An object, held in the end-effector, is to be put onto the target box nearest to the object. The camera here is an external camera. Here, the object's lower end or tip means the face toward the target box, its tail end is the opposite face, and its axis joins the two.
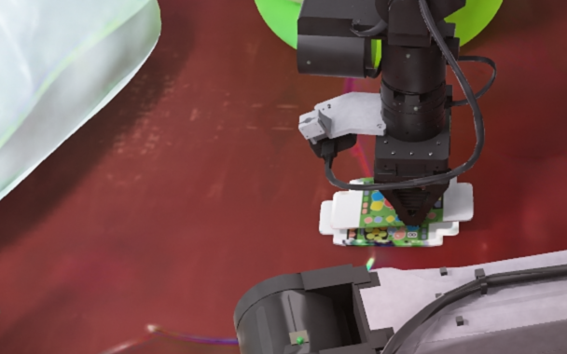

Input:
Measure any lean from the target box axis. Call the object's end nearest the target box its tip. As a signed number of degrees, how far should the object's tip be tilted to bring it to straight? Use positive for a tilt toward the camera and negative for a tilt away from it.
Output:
+5°

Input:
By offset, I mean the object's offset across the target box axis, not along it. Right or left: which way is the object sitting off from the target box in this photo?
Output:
right

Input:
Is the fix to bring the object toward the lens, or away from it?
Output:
Toward the lens, 6.6 mm.

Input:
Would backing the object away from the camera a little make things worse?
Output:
Yes

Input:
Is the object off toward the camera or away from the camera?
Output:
away from the camera

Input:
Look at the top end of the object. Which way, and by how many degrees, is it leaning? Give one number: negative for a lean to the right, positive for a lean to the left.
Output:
+6°

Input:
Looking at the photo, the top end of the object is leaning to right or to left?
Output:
left
